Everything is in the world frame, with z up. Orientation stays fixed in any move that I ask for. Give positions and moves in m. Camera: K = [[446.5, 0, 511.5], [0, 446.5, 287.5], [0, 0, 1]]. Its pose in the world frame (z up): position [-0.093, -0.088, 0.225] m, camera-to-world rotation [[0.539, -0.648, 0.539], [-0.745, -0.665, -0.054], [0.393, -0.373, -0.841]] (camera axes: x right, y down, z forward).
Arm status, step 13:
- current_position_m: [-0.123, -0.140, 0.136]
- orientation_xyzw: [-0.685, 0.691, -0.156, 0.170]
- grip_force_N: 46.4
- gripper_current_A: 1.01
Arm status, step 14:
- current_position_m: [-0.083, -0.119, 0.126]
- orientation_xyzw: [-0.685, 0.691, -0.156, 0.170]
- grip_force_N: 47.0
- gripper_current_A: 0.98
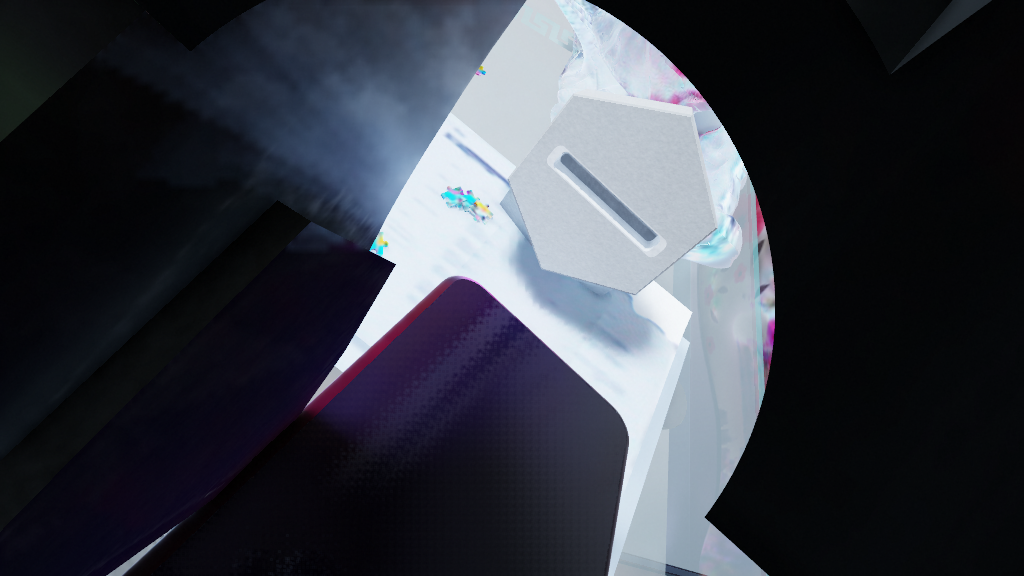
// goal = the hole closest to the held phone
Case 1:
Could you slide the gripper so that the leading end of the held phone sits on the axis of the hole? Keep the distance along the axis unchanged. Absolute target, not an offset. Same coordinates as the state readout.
[-0.082, -0.113, 0.127]

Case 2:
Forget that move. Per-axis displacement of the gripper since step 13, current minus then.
[0.040, 0.021, -0.010]

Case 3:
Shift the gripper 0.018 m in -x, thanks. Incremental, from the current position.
[-0.018, 0.000, 0.000]
